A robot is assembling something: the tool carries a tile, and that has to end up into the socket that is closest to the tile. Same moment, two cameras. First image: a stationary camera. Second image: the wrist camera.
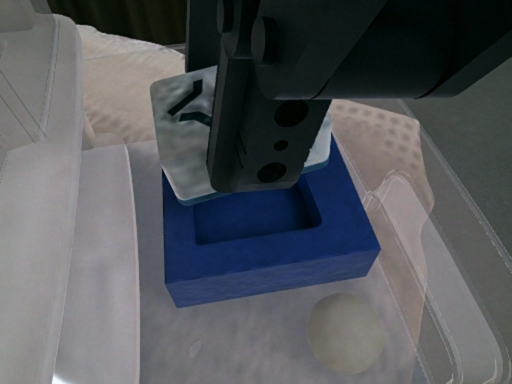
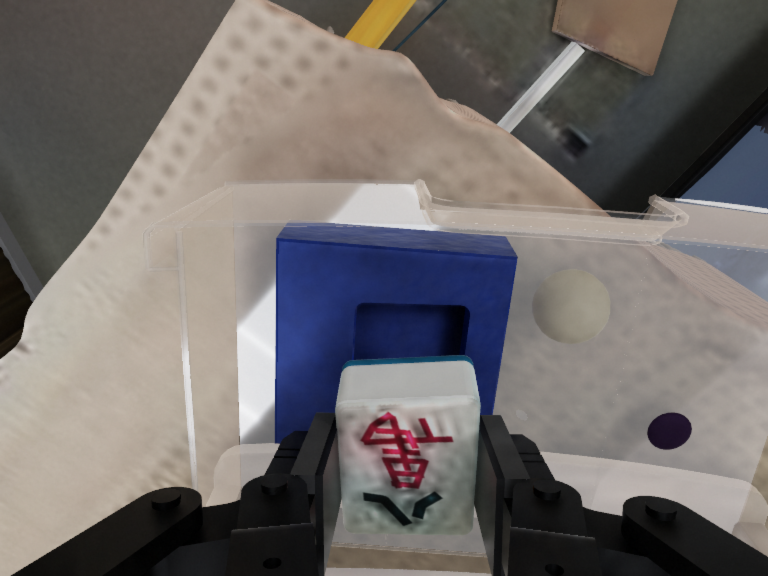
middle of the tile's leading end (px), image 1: (243, 146)
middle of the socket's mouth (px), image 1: (251, 195)
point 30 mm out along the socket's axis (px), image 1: (249, 136)
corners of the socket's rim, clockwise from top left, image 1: (186, 168), (299, 153), (323, 226), (192, 246)
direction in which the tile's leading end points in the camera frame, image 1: [0.11, 0.58, 0.81]
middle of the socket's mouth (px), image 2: (406, 368)
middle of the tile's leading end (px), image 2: (407, 422)
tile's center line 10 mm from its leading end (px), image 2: (407, 447)
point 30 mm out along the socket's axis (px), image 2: (407, 423)
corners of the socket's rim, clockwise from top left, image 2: (355, 297), (471, 306), (454, 434), (347, 426)
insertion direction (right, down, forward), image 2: [0.03, -0.35, 0.94]
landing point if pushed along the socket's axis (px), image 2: (407, 374)
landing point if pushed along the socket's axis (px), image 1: (245, 196)
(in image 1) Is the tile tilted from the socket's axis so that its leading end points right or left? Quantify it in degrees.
6° right
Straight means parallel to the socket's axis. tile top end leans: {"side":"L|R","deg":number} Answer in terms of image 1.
{"side":"L","deg":6}
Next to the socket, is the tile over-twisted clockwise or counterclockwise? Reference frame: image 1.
counterclockwise
